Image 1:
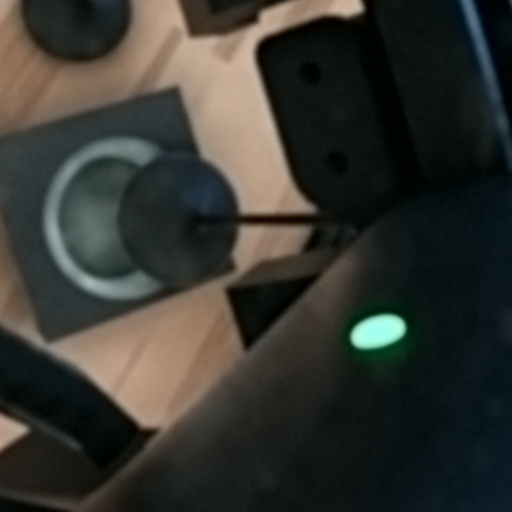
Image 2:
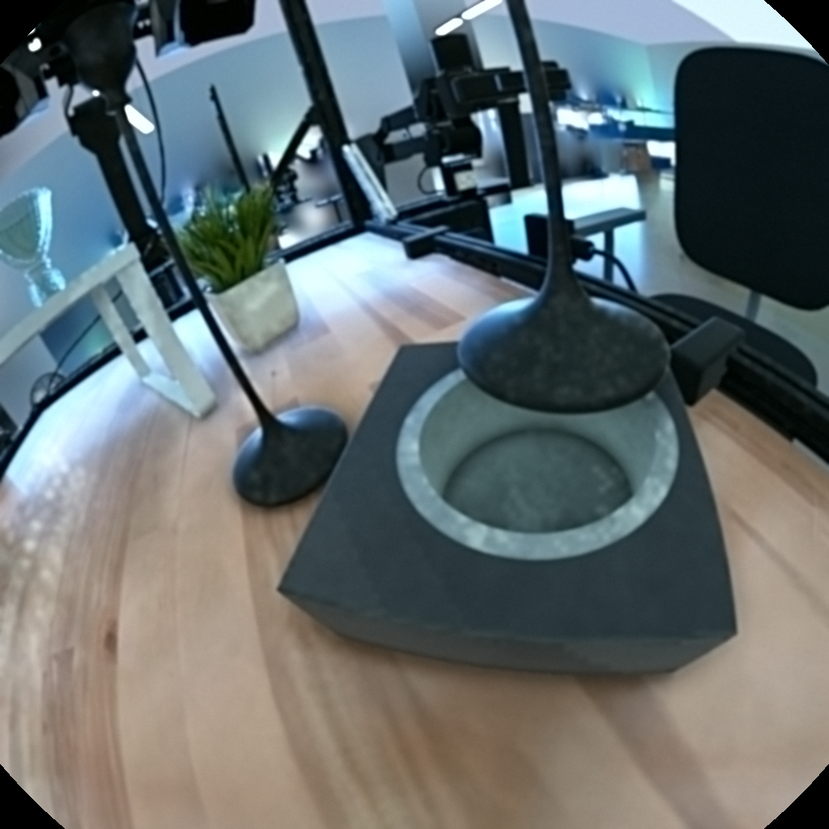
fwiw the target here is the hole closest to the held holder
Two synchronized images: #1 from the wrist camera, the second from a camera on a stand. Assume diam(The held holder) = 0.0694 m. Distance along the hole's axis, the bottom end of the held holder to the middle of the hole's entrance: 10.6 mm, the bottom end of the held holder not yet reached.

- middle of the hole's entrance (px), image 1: (124, 218)

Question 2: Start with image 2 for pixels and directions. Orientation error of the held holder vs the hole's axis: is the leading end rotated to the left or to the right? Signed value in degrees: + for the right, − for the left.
-1

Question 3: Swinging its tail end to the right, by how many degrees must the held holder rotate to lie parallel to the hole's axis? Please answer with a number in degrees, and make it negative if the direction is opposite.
-1
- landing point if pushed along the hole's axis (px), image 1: (172, 219)
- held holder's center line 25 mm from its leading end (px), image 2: (561, 275)

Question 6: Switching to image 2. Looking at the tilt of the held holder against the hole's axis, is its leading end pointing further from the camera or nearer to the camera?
nearer
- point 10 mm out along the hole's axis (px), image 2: (535, 400)
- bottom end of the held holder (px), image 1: (178, 219)
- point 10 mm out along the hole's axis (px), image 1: (129, 218)
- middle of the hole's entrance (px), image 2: (536, 426)
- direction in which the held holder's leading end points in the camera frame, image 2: [0.21, 0.78, 0.59]

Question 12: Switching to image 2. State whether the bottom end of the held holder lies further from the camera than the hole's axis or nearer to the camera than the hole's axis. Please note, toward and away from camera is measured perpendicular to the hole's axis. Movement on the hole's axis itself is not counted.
further
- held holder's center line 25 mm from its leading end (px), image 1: (198, 219)
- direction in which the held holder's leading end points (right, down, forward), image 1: [-0.44, 0.11, 0.89]
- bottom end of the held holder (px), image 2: (563, 349)
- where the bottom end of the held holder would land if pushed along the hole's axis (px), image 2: (563, 375)

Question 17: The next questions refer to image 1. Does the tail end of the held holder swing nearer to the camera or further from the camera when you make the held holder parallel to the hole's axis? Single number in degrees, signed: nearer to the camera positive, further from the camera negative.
3

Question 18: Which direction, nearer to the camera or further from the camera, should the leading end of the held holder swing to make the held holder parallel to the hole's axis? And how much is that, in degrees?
further, 3 degrees

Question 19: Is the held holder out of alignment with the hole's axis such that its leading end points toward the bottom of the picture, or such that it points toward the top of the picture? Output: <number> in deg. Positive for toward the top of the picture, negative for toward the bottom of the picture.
0

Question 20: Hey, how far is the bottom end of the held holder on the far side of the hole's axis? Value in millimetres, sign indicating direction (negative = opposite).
26.6
